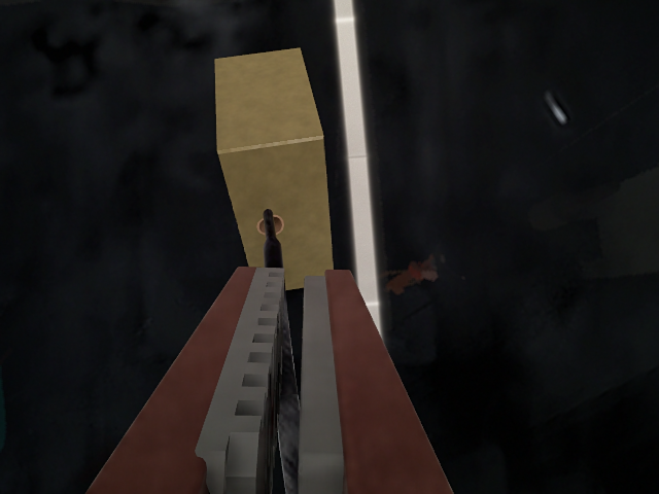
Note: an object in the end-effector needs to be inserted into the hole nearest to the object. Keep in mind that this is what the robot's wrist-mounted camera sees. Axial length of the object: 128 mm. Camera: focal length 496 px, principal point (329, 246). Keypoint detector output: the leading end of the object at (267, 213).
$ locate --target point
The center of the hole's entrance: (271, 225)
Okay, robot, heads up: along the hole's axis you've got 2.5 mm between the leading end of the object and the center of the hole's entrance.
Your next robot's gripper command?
Tilt the object's tail end 2° away from the viewer, pivoting on its leading end. Move the object 6.1 mm away from the viewer. Then guide it straight in.
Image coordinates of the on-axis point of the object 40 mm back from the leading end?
(291, 386)
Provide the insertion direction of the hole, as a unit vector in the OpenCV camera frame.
[-0.17, -0.73, 0.66]
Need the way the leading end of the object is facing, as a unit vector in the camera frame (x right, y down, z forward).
[-0.18, -0.71, 0.69]
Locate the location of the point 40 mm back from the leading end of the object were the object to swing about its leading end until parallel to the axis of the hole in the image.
(289, 391)
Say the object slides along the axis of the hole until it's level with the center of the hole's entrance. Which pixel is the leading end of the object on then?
(266, 205)
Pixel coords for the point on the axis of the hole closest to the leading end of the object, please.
(272, 233)
